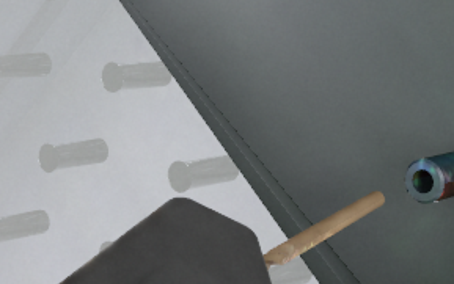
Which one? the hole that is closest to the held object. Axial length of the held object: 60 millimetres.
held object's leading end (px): (377,198)
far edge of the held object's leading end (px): (370,200)
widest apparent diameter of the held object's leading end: 16 px
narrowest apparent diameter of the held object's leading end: 14 px
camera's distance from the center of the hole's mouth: 17.2 cm
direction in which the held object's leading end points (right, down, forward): [0.47, -0.09, 0.88]
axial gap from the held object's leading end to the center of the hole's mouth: 5 mm
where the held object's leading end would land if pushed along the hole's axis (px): (395,193)

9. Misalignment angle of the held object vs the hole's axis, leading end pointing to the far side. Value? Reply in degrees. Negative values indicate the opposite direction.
+6

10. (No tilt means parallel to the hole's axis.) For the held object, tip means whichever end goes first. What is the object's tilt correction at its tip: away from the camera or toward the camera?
The tip needs 6° toward the camera.

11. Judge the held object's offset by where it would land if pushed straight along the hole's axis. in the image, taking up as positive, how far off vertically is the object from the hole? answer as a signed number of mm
-1 mm

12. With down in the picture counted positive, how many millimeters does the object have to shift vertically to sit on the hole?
-1 mm

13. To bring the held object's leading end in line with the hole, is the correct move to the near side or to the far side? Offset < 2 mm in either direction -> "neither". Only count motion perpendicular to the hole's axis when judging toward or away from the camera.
near side

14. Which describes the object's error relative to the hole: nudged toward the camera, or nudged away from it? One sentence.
It's nudged away from the camera.
